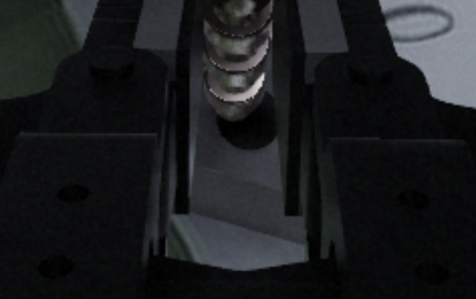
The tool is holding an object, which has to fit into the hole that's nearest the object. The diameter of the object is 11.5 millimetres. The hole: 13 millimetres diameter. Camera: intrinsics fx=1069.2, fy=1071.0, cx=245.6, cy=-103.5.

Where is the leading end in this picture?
(234, 101)
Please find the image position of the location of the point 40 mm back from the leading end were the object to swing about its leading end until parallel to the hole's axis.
(261, 23)
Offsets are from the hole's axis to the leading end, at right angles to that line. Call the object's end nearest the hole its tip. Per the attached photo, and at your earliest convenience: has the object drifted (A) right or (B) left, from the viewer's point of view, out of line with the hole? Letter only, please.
B
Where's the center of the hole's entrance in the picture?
(249, 117)
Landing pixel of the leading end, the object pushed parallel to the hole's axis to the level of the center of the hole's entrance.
(232, 105)
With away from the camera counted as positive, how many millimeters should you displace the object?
-0.9 mm
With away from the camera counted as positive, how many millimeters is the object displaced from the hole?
0.9 mm
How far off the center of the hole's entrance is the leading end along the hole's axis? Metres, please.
0.0025 m
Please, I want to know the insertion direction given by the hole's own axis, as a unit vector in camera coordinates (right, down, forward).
[-0.12, 0.48, 0.87]
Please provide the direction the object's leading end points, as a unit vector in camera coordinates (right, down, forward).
[-0.02, 0.49, 0.87]
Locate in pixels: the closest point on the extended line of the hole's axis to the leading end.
(250, 113)
